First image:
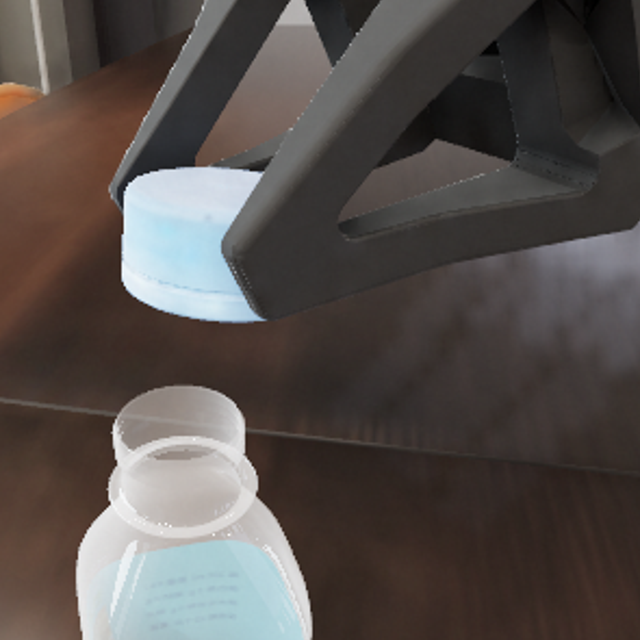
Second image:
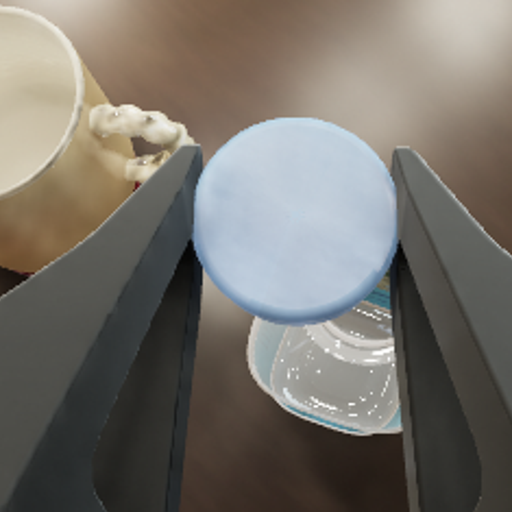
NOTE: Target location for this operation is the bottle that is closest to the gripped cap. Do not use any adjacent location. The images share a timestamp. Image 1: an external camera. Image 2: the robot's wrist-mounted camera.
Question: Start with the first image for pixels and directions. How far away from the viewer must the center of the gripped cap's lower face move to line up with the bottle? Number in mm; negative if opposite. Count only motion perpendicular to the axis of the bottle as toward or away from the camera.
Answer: 13
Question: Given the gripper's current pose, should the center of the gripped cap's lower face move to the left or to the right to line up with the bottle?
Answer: Left
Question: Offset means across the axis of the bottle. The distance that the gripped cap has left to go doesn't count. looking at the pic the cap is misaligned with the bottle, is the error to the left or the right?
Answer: to the right
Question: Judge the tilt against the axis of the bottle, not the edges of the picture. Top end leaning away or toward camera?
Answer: away
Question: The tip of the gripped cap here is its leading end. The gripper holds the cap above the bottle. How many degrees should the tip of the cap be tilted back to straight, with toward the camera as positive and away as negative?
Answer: -4°
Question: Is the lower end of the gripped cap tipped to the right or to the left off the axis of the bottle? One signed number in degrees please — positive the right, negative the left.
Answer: -7
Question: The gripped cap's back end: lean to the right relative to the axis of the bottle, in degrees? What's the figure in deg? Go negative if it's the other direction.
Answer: 7
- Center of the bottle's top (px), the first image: [178, 422]
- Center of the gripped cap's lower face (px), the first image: [218, 283]
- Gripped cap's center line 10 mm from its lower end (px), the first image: [223, 222]
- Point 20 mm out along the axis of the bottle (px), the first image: [171, 336]
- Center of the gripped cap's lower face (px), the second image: [296, 232]
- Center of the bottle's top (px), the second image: [374, 280]
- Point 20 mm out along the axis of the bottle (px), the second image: [383, 256]
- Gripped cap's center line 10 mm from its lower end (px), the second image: [296, 222]
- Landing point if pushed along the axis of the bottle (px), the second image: [299, 283]
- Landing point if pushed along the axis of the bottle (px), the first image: [224, 462]
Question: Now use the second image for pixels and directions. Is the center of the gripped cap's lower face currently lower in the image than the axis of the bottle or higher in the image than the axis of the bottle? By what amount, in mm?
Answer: 1 mm lower
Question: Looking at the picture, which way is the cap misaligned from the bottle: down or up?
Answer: Down
